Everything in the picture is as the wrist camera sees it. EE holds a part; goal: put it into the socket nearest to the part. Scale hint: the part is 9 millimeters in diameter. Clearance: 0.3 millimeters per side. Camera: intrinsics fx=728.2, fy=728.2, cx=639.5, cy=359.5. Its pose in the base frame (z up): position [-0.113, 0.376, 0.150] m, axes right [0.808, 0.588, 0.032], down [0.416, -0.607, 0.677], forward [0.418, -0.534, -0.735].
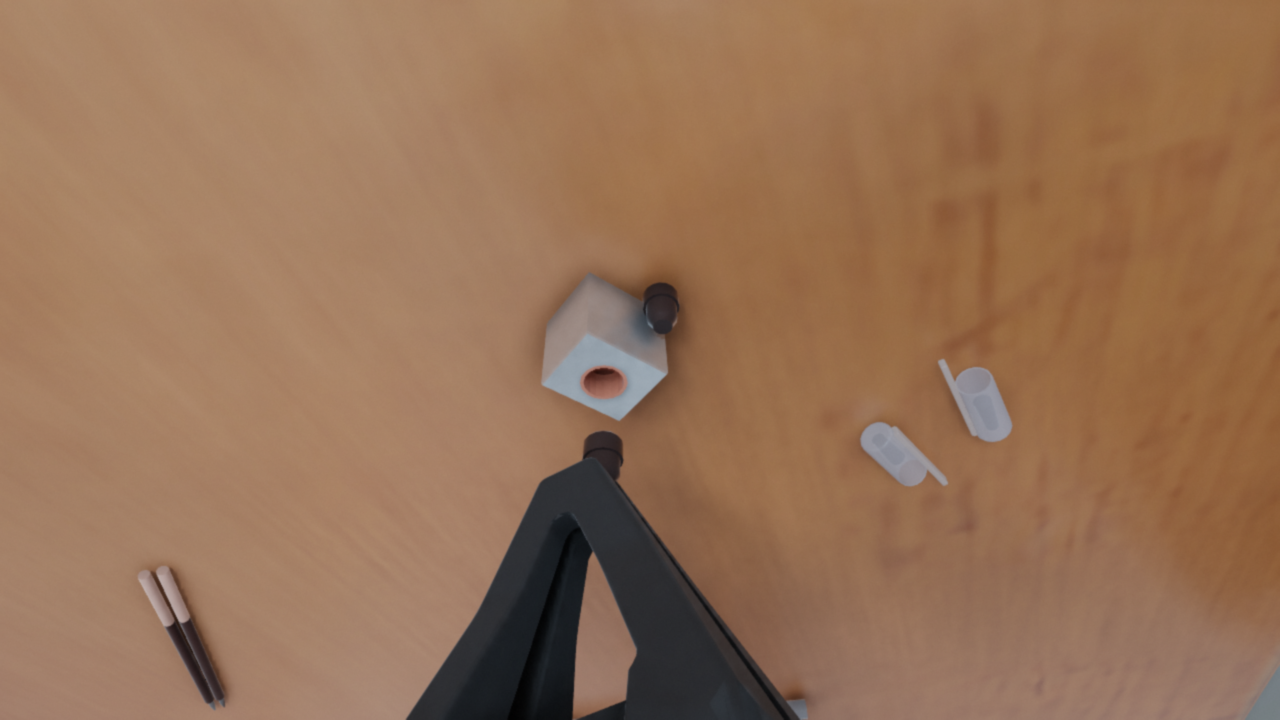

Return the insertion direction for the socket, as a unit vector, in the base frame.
[0.00, 0.00, -1.00]

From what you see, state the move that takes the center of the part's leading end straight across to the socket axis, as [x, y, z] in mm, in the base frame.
[-1.4, 2.1, 0.0]

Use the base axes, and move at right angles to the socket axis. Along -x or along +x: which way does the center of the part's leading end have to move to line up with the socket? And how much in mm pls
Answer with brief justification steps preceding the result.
Move right ≈ 0.0 mm, along [0.83, 0.56, 0.00]
Move to the far side ≈ -2.6 mm, along [0.56, -0.83, 0.00]
x: 0.0 × 0.83 + -2.6 × 0.56 = -1.5 mm
So: 1.5 mm -x

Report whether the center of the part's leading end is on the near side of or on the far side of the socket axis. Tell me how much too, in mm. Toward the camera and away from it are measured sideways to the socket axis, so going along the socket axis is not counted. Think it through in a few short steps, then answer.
Leading end at [603, 441], socket at [603, 382]
Gap along the axis ≈ 16.5 mm
Pushed straight in, it lands at [603, 390]
Its miss has a component of 7.5 px to the far side
Scale that way ≈ 2.92 px/mm
Offset = 7.5 / 2.92 = 2.6 mm
So: 2.6 mm to the far side

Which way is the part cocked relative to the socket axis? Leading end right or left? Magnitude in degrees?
1° right
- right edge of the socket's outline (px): [624, 382]
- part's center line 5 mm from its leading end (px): [602, 458]
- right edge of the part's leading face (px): [623, 441]
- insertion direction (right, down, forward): [-0.03, -0.68, 0.74]
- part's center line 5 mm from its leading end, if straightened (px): [603, 458]
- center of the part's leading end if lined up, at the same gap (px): [603, 433]
